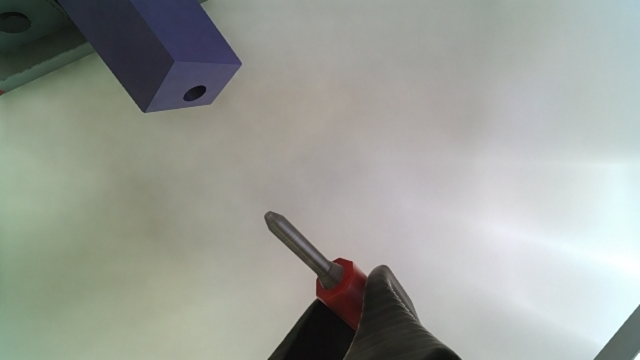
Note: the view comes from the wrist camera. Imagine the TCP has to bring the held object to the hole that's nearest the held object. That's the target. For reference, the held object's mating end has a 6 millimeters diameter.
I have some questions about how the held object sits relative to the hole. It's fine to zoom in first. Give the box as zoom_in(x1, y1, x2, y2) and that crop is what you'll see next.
zoom_in(140, 80, 420, 360)
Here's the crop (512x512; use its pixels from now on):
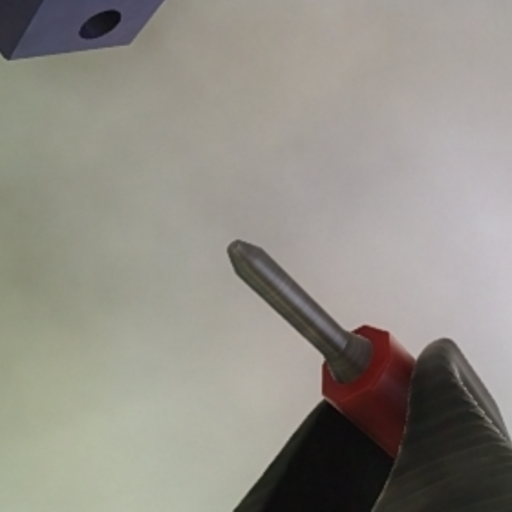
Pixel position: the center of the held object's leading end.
(231, 244)
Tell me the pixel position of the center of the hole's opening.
(100, 24)
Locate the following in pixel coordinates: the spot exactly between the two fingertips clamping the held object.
(414, 398)
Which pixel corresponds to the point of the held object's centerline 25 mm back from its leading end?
(326, 334)
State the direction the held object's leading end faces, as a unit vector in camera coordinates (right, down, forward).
[-0.61, -0.71, -0.37]
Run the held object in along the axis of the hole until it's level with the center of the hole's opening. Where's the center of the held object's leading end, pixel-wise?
(79, 41)
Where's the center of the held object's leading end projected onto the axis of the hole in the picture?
(252, 230)
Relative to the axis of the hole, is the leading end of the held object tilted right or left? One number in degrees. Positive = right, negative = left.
-8
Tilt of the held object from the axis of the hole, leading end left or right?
left
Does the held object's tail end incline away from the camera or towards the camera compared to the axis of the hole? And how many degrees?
away, 16 degrees
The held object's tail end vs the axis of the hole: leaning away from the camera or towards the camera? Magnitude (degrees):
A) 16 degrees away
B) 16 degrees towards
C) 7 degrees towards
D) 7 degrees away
A
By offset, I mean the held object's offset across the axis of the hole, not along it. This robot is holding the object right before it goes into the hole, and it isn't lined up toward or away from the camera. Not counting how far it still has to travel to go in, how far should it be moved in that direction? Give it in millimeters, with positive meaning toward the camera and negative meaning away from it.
+1.3 mm
